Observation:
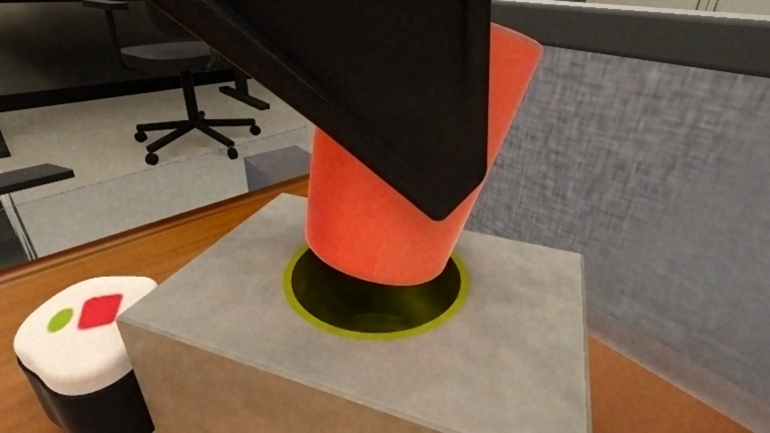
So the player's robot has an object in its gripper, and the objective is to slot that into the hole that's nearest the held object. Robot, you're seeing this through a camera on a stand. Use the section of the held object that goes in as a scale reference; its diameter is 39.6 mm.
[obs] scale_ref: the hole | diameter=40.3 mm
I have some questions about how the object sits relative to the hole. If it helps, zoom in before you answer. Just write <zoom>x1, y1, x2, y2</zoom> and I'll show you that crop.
<zoom>230, 93, 570, 433</zoom>
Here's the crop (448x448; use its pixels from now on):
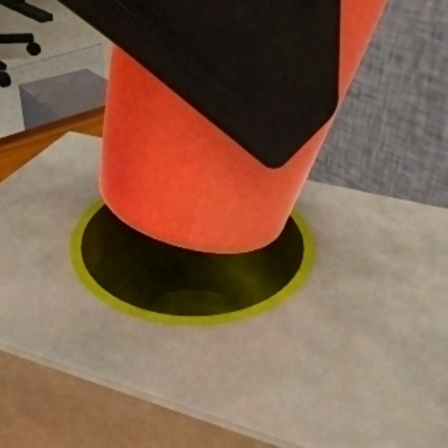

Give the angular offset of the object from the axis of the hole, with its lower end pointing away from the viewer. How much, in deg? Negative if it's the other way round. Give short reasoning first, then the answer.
If it were straight, the object would be seen about 56° from end-on
It's seen about 67° from end-on
Its top leans 67 - 56 = 11° away from the viewer, so its lower end points toward the viewer
Answer: -11

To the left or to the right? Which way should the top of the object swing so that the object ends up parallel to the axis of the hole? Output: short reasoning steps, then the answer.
Lower end at (189, 211)
10 mm back along its center line: (202, 160)
If it were straight, that would be at (190, 163)
The difference has a component of 12.3 px to the right
At about 5.77 px/mm, that's 12.3 / 5.77 = 2.1 mm
Its top leans asin(2.1 / 10) = 12° that way, so its lower end points to the left
Answer: left

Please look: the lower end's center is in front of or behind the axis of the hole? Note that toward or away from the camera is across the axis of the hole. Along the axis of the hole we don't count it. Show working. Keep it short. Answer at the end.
Lower end at (189, 211), hole at (192, 235)
Gap along the axis ≈ 4.0 mm
Pushed straight in, it lands at (188, 230)
Its miss has a component of 5.3 px away from the viewer
Scale that way ≈ 3.28 px/mm
Offset = 5.3 / 3.28 = 1.6 mm
Answer: behind
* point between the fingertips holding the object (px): (278, 96)
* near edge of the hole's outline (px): (191, 316)
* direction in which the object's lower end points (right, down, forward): [-0.24, 0.92, 0.31]
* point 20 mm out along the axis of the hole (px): (194, 136)
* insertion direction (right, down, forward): [-0.03, 0.87, 0.49]
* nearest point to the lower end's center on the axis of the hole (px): (192, 217)
